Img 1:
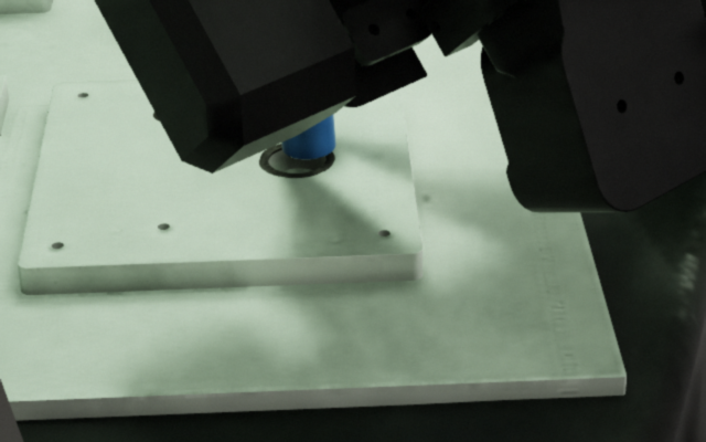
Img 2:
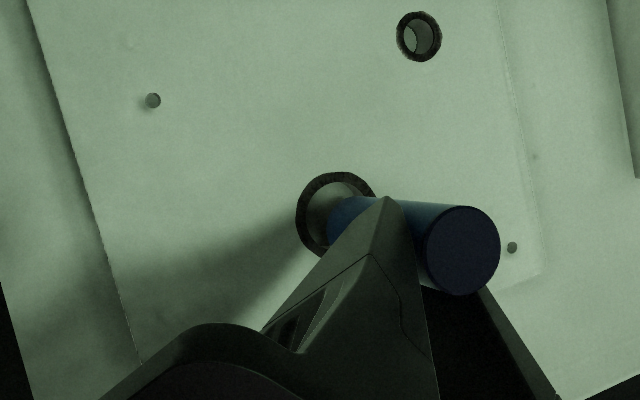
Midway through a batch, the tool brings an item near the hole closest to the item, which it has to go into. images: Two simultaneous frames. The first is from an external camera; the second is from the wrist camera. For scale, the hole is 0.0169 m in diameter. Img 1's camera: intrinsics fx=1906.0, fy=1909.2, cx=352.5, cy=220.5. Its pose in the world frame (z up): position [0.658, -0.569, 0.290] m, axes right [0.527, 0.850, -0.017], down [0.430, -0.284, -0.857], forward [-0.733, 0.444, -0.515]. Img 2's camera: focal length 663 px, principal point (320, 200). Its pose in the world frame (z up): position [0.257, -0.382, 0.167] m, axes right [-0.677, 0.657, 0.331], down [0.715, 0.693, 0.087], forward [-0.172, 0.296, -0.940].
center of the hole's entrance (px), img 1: (297, 159)
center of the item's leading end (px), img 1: (309, 147)
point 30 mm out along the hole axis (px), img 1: (293, 67)
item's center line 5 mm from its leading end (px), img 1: (307, 132)
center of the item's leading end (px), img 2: (356, 228)
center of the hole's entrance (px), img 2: (338, 216)
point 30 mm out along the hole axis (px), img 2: (391, 232)
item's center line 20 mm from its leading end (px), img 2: (391, 235)
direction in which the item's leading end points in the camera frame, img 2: [-0.33, -0.04, 0.94]
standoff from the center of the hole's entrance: 2 mm
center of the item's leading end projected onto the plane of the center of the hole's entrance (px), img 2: (352, 227)
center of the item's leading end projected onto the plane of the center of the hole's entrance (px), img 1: (309, 153)
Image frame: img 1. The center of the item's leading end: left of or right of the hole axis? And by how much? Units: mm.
4 mm right
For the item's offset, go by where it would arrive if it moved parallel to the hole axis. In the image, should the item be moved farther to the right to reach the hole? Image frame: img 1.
No
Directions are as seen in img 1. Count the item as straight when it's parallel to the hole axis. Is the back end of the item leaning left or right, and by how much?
Left, 2.5°
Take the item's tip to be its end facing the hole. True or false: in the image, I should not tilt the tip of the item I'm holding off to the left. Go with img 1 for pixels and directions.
False
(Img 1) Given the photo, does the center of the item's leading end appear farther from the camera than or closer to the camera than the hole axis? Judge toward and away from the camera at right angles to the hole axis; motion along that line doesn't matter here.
farther
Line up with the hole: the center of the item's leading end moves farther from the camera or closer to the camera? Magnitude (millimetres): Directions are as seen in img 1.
3 mm closer
